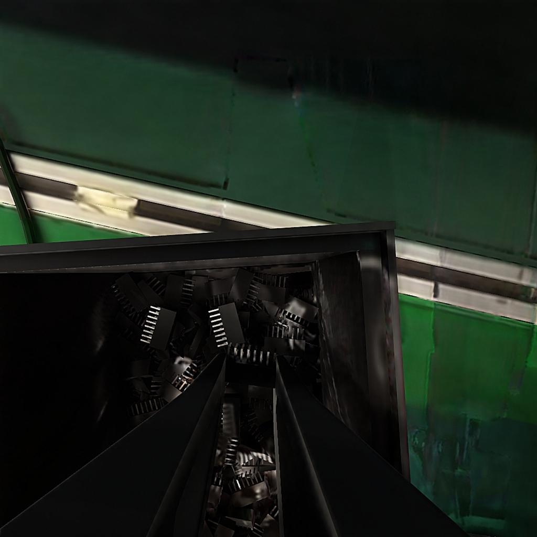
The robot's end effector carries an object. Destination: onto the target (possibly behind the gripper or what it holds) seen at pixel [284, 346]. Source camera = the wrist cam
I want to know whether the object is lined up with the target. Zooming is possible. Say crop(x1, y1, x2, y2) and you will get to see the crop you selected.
crop(200, 290, 350, 440)
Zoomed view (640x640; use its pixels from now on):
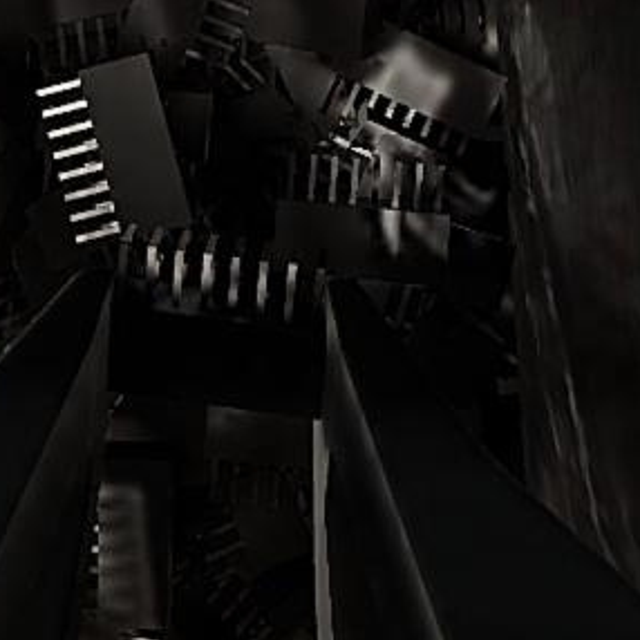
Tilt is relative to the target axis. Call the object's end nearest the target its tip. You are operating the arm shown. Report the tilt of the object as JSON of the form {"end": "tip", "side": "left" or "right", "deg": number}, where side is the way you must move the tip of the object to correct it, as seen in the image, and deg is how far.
{"end": "tip", "side": "left", "deg": 4}
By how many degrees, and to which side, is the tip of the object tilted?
4° to the right
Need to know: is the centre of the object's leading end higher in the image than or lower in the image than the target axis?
Higher
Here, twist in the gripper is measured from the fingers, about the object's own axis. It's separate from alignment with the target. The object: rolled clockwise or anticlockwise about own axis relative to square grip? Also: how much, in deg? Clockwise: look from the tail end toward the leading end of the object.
1 deg clockwise
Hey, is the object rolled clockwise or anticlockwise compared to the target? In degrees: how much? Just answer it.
1 deg clockwise
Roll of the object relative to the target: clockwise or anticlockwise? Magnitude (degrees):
1 deg clockwise
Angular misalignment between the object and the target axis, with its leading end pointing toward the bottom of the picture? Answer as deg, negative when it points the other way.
-10
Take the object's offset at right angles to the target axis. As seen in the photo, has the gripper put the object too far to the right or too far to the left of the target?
It has put it too far to the left.
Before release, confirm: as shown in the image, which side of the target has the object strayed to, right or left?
Left
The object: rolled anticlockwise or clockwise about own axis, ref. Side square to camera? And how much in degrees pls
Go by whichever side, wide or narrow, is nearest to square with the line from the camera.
11 deg anticlockwise
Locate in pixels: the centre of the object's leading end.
(222, 305)
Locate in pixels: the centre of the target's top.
(360, 243)
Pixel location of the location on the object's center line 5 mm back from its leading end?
(214, 333)
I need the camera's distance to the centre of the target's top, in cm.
14.4 cm
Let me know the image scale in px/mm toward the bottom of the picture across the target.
8.5
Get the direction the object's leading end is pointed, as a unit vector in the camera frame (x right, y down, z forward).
[0.09, -0.17, 0.98]
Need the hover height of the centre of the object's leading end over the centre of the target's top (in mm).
29.8
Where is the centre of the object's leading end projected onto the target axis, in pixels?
(371, 331)
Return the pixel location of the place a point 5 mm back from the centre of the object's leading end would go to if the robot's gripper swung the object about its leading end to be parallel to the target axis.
(217, 324)
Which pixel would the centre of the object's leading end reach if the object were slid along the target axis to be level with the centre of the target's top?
(243, 223)
